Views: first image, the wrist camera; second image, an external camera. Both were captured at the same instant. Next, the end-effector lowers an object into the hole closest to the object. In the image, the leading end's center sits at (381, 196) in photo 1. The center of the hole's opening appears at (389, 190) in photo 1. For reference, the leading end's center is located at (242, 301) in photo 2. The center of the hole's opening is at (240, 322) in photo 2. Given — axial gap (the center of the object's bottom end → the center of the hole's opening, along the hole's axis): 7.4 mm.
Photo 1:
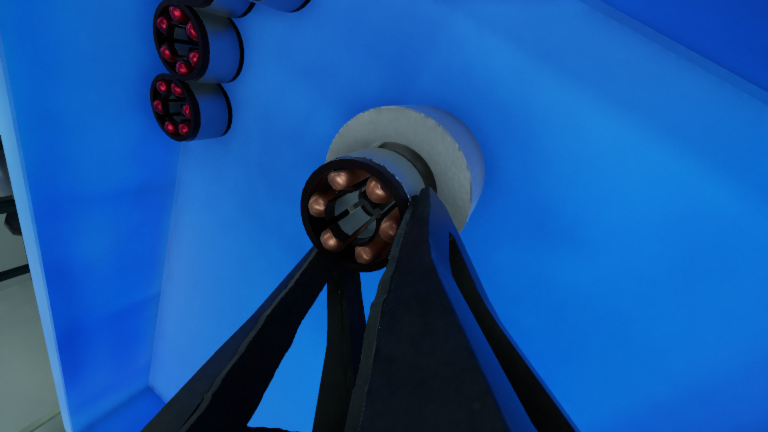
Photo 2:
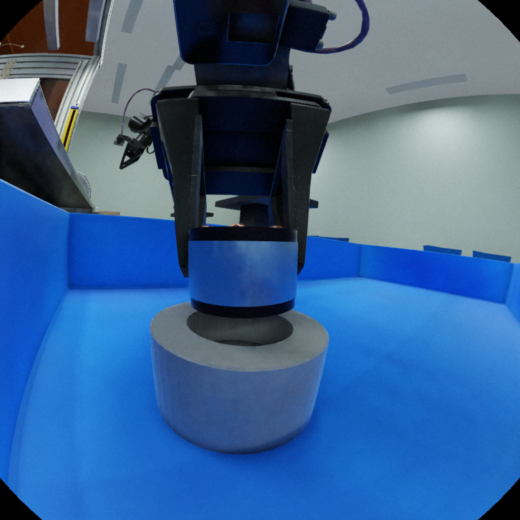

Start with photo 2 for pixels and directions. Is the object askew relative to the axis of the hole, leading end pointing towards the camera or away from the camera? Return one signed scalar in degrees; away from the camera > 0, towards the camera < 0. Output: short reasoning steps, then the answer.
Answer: If it were straight, the object would be seen about 75° from end-on
It's seen about 75° from end-on
Its tail end leans 75 - 75 = 0°
=> 0
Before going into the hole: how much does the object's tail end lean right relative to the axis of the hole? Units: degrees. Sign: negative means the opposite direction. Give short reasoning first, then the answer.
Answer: Leading end at (242, 301)
20 mm back along its center line: (243, 242)
If it were straight, that would be at (247, 242)
The difference has a component of 4.6 px left
At about 3.06 px/mm, that's 4.6 / 3.06 = 1.5 mm
Its tail end leans asin(1.5 / 20) = 4° that way, so its leading end points right
=> -4
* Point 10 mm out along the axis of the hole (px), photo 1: (378, 198)
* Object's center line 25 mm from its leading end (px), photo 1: (349, 220)
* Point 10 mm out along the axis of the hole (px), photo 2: (242, 294)
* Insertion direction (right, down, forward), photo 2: [-0.09, 0.99, 0.08]
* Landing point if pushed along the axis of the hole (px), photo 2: (241, 322)
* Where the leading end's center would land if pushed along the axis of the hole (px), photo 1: (389, 191)
